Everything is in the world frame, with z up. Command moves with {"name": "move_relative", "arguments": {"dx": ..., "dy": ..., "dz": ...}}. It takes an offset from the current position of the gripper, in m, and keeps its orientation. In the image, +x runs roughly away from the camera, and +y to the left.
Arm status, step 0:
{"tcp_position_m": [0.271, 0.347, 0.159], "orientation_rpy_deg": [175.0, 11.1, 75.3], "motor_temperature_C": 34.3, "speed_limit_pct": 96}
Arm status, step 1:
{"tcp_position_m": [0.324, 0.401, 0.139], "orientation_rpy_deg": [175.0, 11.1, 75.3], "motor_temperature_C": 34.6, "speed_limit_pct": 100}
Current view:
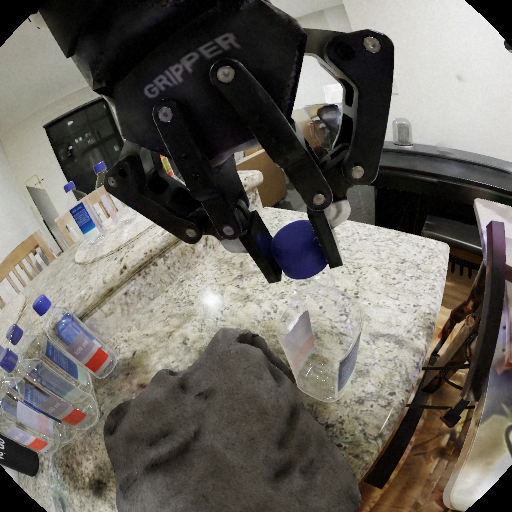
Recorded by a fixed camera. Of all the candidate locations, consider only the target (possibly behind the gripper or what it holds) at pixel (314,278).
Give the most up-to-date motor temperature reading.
34.6 C
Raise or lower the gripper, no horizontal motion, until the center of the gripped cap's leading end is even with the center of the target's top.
{"name": "move_relative", "arguments": {"dx": 0.000, "dy": 0.000, "dz": -0.014}}
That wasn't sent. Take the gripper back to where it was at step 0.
{"name": "move_relative", "arguments": {"dx": -0.053, "dy": -0.054, "dz": 0.020}}
